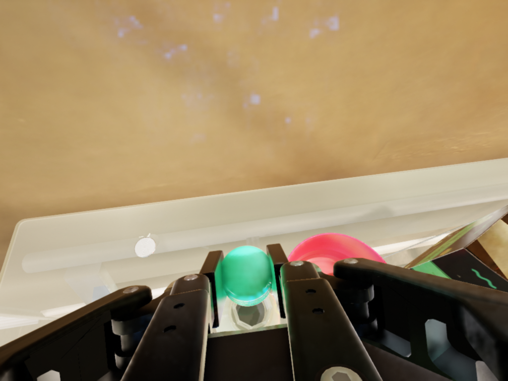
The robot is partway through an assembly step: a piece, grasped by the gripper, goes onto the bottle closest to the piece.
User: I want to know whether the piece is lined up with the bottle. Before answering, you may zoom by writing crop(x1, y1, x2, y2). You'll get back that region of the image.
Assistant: crop(140, 221, 300, 381)
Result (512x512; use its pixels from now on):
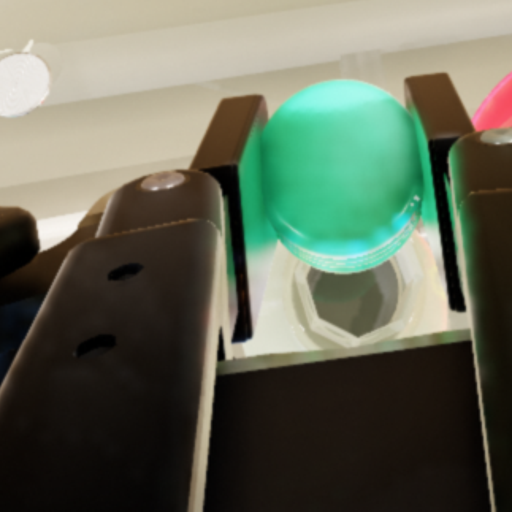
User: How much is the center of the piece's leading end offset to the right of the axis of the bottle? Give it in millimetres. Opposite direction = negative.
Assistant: -2.6
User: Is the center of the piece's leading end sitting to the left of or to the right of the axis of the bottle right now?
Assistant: Left
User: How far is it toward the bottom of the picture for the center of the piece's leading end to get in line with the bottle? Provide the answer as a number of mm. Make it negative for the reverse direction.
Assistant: 12.5
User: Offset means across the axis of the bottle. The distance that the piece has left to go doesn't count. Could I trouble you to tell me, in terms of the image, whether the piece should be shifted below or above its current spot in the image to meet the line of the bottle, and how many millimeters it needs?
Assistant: Below, 12.5 mm
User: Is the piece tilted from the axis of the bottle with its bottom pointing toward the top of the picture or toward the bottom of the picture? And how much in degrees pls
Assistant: Down, 3 deg
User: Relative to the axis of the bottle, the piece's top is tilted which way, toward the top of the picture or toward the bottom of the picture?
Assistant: Up
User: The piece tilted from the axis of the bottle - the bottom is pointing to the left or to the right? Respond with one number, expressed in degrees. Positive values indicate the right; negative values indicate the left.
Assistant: 5
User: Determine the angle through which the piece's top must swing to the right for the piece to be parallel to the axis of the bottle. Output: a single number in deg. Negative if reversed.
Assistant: 5
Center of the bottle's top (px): (359, 274)
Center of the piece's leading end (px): (345, 188)
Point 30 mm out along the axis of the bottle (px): (372, 248)
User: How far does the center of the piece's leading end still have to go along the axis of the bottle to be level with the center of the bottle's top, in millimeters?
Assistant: Unclear when looking along the axis: about 0 to 12 mm. A side view would help.
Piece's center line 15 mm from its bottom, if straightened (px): (349, 167)
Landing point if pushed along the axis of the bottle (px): (344, 192)
